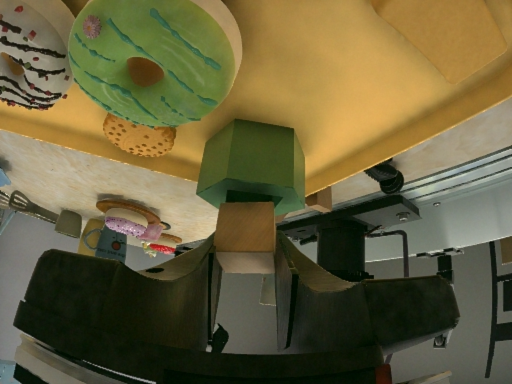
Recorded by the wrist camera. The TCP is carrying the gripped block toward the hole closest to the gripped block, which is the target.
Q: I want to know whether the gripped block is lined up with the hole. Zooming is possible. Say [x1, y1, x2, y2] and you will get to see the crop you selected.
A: [180, 140, 310, 270]
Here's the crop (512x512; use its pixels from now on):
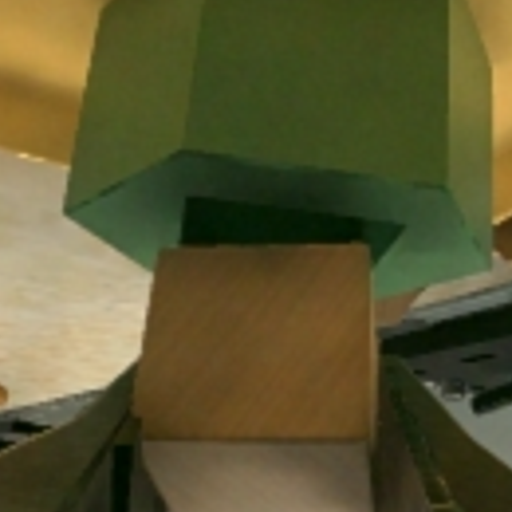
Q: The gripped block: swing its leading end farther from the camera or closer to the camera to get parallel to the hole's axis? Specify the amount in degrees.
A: closer, 18.0°
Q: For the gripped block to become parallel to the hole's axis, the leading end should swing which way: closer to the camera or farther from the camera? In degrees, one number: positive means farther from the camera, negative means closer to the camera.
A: -18.0
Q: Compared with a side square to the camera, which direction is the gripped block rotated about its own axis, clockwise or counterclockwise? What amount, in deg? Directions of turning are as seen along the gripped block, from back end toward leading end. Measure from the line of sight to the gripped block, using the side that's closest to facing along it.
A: counterclockwise, 9.2°
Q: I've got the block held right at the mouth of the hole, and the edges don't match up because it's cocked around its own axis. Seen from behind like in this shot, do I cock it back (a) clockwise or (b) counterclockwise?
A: a
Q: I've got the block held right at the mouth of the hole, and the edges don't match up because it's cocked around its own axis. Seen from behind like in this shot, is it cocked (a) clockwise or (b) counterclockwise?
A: b
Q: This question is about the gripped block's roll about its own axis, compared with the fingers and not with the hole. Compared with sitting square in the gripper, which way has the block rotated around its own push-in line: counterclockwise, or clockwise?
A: It has rotated counterclockwise, by 7.6 degrees.
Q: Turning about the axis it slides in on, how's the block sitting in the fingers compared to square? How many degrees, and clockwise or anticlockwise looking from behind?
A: 7.6 degrees anticlockwise
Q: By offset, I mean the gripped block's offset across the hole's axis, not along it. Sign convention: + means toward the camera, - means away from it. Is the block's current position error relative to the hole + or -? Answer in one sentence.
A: The error is +.
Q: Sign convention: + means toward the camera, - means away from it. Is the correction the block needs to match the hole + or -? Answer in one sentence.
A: The correction is -.
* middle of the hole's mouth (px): [282, 245]
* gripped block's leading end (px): [273, 303]
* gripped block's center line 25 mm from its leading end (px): [262, 456]
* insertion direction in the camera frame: [0.08, -0.93, 0.37]
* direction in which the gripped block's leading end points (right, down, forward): [0.05, -0.77, 0.64]
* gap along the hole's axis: 10.7 mm
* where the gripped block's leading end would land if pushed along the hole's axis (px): [279, 235]
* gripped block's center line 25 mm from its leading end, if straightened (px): [259, 471]
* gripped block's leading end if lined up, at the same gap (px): [276, 311]
